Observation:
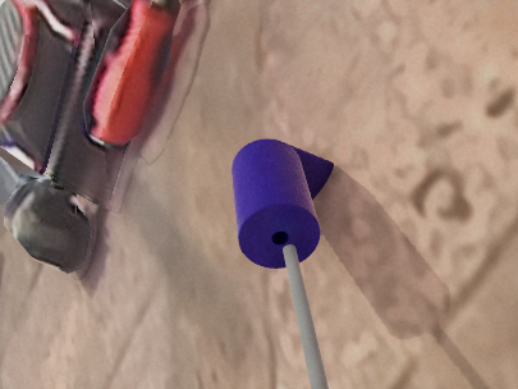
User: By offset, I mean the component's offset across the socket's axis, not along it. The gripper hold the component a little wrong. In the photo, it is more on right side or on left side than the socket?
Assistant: Right side
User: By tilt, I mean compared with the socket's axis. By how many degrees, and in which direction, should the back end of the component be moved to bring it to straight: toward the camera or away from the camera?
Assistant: 3°, away from the camera
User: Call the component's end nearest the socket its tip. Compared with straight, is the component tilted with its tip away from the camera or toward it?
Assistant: It's tilted with its tip away from the camera.
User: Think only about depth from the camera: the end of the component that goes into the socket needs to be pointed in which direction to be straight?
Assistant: Toward the camera
